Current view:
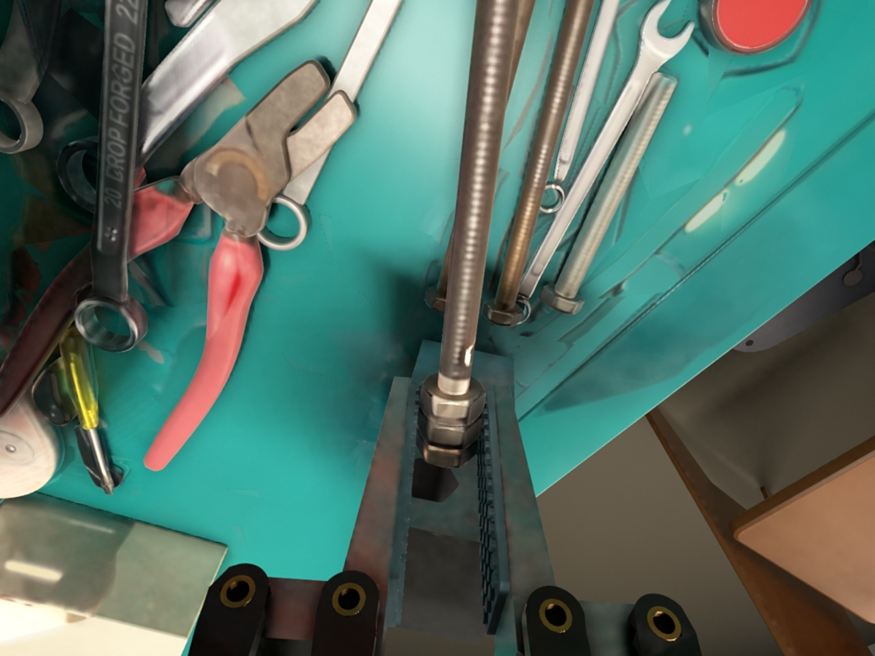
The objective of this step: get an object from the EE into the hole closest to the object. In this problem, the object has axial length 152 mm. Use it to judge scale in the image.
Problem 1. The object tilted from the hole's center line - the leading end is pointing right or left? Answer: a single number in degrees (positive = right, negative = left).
6

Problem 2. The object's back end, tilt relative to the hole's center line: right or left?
Left

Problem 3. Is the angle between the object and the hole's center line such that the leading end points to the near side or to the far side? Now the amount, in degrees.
Near side, 3°

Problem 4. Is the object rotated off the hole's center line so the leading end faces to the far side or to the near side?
Near side

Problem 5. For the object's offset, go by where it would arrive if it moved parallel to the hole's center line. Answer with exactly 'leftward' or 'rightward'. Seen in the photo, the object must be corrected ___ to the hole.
leftward

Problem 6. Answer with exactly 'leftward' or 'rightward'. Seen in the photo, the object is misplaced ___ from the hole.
rightward

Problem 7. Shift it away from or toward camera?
Away

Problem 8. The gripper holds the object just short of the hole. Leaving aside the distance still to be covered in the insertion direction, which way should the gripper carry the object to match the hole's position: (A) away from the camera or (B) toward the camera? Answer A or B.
A
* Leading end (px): (445, 449)
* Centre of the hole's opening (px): (429, 479)
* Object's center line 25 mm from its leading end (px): (454, 379)
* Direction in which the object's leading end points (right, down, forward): [-0.09, 0.89, 0.44]
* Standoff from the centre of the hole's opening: 24.3 mm
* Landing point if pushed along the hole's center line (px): (432, 504)
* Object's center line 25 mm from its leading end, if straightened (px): (462, 383)
